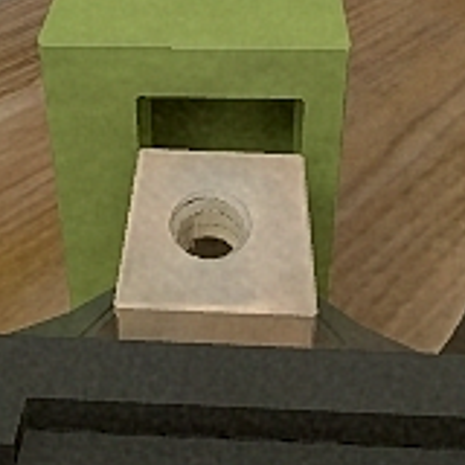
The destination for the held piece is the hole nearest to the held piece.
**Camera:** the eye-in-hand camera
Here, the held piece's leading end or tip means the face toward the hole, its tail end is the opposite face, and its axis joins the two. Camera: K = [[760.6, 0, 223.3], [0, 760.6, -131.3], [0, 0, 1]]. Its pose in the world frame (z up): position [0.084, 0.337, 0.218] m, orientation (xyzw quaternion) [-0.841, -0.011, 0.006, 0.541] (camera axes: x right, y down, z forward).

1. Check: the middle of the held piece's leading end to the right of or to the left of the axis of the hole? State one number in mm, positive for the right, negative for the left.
0
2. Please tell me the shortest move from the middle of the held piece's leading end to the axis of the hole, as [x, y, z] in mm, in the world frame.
[0.3, 0.0, 5.5]
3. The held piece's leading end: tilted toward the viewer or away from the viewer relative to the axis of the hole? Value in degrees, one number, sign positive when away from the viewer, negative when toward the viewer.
-1
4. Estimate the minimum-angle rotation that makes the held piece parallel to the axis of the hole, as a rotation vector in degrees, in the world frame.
[-1, 0, 0]
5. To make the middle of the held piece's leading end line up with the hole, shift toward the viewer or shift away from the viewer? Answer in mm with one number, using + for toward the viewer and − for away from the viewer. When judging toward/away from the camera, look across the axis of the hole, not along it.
+6
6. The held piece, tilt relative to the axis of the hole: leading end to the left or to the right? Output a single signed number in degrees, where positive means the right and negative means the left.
0
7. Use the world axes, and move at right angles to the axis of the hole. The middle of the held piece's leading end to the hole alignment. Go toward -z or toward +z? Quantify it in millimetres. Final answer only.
+z, 6 mm
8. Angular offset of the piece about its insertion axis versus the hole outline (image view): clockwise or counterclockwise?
clockwise
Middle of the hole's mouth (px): (219, 220)
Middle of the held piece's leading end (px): (217, 265)
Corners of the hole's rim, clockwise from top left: (135, 96), (304, 99), (291, 326), (148, 322)
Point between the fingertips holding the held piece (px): (210, 302)
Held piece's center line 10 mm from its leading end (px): (215, 314)
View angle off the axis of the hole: 49°
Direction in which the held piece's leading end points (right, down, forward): [0.02, -0.43, 0.90]
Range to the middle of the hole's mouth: 16.7 cm
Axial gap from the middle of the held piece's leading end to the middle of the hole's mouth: 6 mm
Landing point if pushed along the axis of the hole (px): (218, 240)
